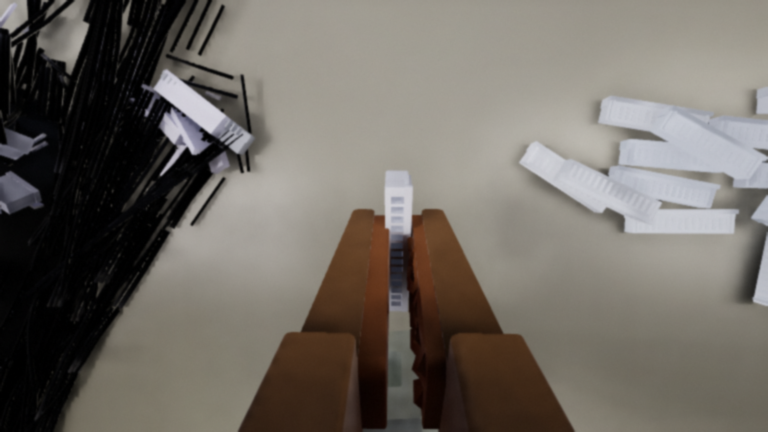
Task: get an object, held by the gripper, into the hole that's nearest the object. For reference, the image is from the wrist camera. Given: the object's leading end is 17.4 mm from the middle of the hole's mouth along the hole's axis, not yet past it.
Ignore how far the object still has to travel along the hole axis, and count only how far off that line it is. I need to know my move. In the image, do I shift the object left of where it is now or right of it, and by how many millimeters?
Left of it, 5 mm
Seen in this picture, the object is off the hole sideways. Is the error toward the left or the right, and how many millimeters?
Toward the right, 5 mm
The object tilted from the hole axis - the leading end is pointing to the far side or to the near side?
far side
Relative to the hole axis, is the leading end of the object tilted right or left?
left
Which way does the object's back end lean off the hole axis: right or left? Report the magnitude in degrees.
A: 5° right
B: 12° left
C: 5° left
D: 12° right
A
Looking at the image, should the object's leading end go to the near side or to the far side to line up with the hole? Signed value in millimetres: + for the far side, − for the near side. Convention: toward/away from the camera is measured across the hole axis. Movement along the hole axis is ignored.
-1
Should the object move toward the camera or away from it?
toward
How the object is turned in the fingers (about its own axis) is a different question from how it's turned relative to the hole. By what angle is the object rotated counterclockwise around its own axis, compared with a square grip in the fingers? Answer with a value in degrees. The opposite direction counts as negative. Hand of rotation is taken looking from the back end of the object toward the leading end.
-1
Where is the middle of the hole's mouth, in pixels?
[383, 368]
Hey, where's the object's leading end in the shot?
[397, 298]
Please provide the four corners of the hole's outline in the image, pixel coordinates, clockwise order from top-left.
[367, 352], [401, 350], [401, 386], [362, 388]
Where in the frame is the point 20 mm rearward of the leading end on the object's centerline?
[398, 228]
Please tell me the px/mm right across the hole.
4.2
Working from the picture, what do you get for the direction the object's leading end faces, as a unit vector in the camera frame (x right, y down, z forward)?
[0.01, 0.83, 0.55]
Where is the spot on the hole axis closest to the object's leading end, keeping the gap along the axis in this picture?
[374, 305]
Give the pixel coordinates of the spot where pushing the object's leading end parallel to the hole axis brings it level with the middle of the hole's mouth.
[404, 361]
